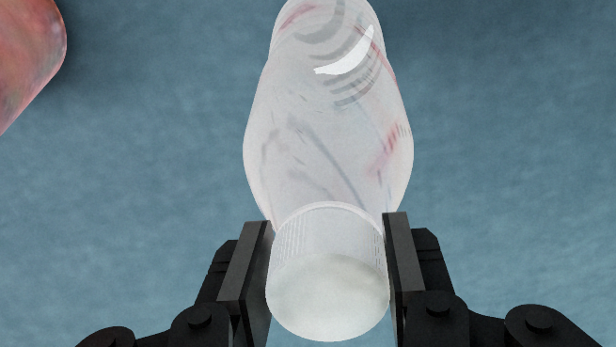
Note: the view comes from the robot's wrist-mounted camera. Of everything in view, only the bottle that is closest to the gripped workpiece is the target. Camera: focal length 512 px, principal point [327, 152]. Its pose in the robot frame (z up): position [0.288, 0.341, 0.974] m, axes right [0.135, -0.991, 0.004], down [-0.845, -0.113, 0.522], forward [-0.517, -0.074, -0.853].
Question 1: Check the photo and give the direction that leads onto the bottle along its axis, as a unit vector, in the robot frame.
[0.00, 0.00, -1.00]
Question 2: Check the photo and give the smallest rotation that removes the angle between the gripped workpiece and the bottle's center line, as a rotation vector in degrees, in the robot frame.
[2, -2, 0]
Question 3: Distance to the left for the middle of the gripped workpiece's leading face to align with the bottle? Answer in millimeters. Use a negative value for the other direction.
0
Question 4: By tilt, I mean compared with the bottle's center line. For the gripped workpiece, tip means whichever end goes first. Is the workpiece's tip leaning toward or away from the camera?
It's leaning away from the camera.
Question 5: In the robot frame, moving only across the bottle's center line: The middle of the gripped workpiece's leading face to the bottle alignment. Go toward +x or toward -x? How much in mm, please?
0 mm
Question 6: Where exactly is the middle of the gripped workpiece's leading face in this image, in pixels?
[328, 254]
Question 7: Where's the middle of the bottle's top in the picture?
[329, 249]
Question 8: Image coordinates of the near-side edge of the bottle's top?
[328, 205]
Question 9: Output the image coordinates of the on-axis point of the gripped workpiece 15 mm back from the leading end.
[327, 293]
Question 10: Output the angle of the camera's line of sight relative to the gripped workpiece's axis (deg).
41°
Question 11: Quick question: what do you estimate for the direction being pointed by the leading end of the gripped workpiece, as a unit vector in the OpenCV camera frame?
[0.02, -0.49, 0.87]
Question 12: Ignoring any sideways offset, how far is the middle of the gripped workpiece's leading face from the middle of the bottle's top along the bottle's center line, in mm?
2 mm
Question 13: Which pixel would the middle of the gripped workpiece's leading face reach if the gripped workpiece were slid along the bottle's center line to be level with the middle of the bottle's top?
[328, 250]
